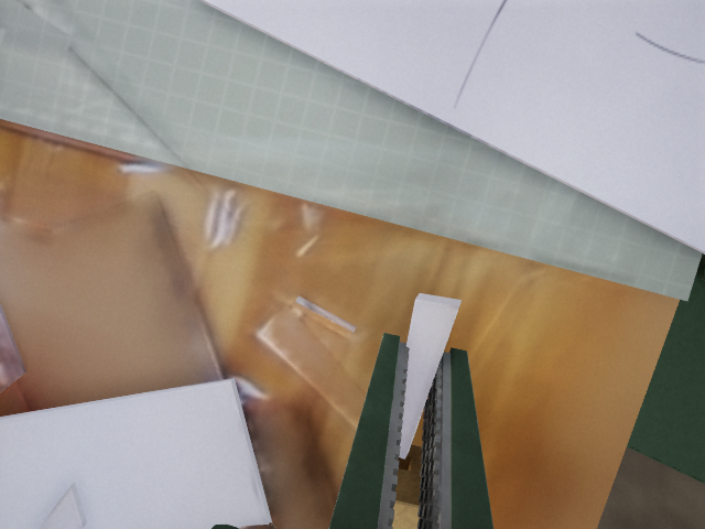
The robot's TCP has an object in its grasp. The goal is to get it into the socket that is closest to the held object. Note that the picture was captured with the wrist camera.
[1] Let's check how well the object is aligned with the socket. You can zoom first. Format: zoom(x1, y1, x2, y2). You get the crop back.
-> zoom(340, 350, 470, 480)
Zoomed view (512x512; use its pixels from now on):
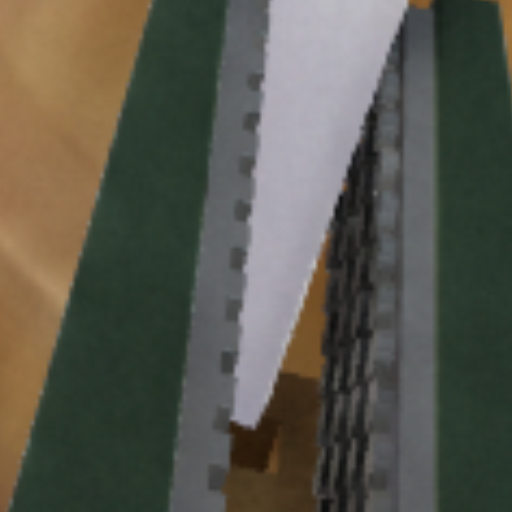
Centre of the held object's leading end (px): (222, 403)
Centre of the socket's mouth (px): (213, 432)
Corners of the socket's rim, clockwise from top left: (150, 389), (280, 419), (277, 475), (143, 444)
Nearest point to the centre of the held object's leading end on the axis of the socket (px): (215, 424)
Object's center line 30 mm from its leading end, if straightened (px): (309, 98)
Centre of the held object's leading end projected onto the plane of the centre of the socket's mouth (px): (220, 410)
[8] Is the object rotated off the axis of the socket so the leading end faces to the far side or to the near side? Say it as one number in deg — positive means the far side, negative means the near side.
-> 0
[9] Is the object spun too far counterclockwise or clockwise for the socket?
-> Clockwise
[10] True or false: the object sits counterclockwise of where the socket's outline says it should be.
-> False.
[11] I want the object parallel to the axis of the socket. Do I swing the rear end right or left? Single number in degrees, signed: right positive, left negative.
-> 1
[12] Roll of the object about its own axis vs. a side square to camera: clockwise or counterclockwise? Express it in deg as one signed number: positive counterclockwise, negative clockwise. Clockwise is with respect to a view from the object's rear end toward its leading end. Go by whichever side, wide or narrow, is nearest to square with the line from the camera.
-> -7
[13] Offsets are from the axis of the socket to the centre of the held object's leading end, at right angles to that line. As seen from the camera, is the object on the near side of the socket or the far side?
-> far
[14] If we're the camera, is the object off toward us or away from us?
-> away from us
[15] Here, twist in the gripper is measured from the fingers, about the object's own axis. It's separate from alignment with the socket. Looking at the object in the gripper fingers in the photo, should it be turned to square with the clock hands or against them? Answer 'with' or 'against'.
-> against
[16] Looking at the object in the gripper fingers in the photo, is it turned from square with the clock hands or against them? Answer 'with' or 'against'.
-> with
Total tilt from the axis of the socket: 1°
